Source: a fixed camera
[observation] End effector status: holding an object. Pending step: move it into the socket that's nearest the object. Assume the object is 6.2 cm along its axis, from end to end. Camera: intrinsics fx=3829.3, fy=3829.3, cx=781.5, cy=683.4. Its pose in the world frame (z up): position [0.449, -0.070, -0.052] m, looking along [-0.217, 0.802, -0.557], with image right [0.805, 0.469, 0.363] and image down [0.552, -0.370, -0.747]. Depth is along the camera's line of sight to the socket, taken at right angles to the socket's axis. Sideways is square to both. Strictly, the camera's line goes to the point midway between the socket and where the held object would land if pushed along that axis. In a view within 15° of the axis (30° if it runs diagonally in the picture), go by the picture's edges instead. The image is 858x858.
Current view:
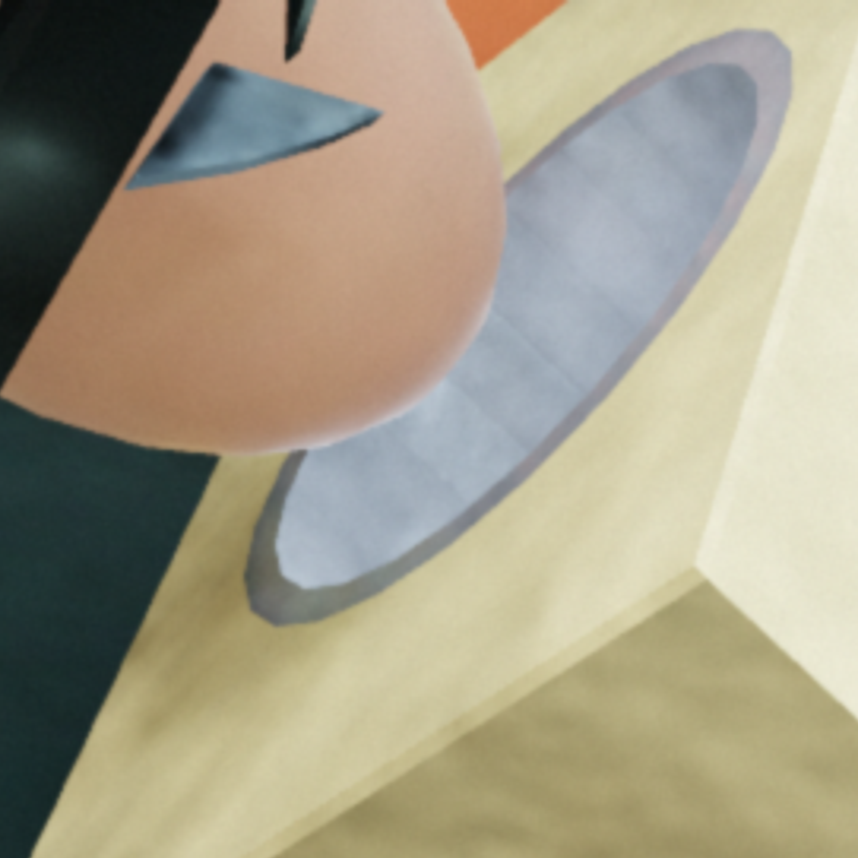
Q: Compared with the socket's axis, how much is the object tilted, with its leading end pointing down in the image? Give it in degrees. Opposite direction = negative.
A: -4
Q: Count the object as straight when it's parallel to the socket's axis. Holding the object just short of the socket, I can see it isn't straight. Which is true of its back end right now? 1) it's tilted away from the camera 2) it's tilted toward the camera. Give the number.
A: 1
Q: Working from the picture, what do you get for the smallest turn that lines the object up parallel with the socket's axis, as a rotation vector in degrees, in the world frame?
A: [-2, 4, 0]
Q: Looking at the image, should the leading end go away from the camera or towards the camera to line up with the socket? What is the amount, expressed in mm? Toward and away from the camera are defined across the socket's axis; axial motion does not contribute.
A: Away, 6.8 mm
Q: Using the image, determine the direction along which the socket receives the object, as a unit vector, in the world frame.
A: [0.81, 0.39, -0.44]
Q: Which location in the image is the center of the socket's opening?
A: (511, 319)
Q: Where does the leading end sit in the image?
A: (453, 361)
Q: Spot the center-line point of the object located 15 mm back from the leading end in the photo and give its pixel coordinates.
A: (257, 203)
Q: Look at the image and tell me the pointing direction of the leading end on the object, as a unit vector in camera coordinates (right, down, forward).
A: [0.73, 0.59, 0.34]
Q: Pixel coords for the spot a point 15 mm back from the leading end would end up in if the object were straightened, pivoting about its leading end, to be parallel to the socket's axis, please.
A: (270, 191)
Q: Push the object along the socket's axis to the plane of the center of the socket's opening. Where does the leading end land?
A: (487, 392)
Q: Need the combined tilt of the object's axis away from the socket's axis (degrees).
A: 5 degrees
